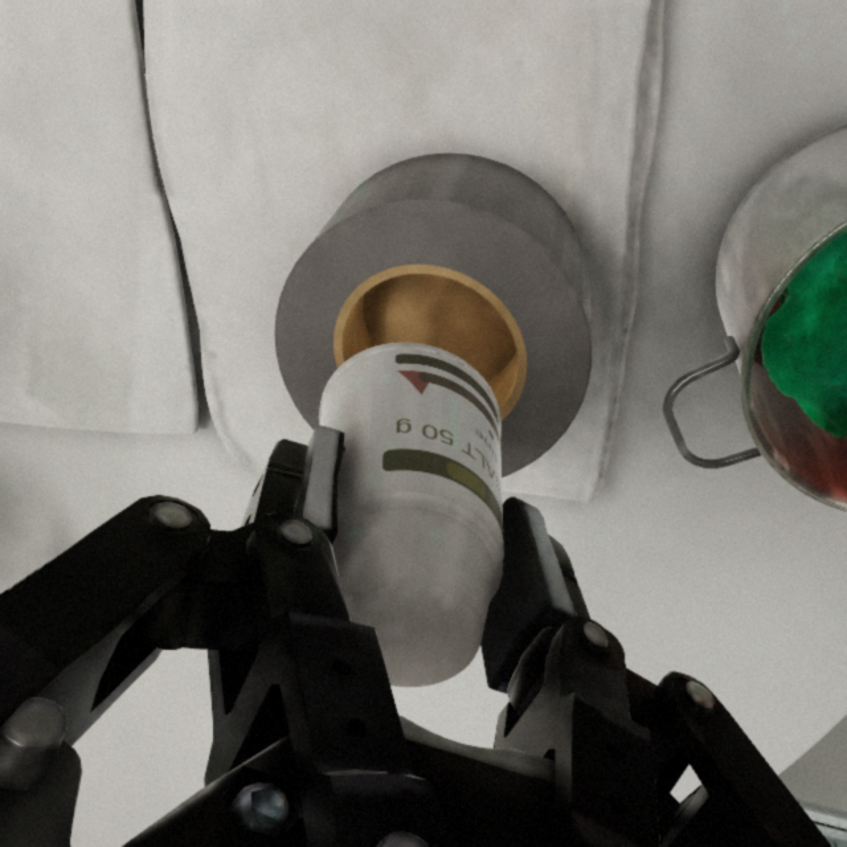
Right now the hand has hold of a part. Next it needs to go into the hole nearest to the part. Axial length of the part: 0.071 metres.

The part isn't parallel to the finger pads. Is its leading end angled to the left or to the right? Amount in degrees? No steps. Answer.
0°
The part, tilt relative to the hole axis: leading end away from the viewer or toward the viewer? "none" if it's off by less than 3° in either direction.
none
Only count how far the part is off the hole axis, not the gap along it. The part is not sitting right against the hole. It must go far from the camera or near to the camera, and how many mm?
Near to the camera, by 1 mm.
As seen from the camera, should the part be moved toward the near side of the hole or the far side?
near
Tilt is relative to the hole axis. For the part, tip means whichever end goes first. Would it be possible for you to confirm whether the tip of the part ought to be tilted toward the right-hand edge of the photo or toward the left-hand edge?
It ought to be tilted toward the right-hand edge.
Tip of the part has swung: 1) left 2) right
1
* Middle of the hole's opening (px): (429, 358)
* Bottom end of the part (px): (410, 421)
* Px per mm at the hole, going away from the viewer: 3.2
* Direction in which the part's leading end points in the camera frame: [0.01, -0.57, 0.82]
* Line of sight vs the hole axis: 29°
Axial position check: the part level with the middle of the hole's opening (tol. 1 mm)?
No
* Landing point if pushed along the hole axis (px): (429, 362)
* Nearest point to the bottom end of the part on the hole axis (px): (410, 418)
